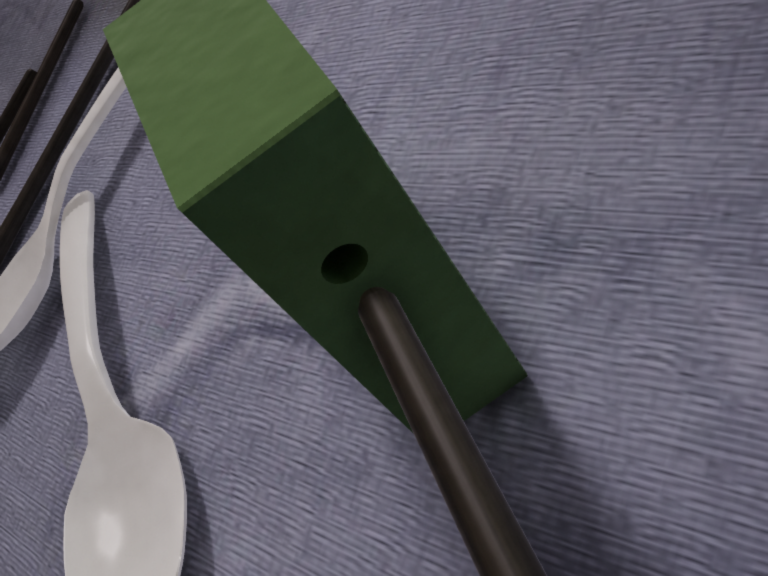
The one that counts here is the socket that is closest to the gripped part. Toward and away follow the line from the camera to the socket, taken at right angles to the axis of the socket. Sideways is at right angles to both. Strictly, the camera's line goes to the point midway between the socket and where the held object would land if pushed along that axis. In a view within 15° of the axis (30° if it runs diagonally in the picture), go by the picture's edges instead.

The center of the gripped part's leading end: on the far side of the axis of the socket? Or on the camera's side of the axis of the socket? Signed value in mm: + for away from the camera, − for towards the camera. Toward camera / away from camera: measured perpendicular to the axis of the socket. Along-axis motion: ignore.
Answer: -2.5
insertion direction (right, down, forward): [-0.41, -0.63, 0.67]
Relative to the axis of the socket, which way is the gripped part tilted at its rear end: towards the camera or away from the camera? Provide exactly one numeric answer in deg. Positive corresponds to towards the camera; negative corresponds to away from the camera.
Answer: +1.6
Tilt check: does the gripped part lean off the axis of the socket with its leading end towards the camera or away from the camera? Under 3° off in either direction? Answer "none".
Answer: none
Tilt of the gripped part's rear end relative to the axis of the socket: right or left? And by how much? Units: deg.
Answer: 4.0° left
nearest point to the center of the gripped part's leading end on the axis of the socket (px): (375, 313)
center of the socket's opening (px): (344, 264)
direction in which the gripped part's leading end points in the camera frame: [-0.34, -0.64, 0.69]
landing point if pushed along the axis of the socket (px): (342, 248)
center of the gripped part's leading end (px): (373, 297)
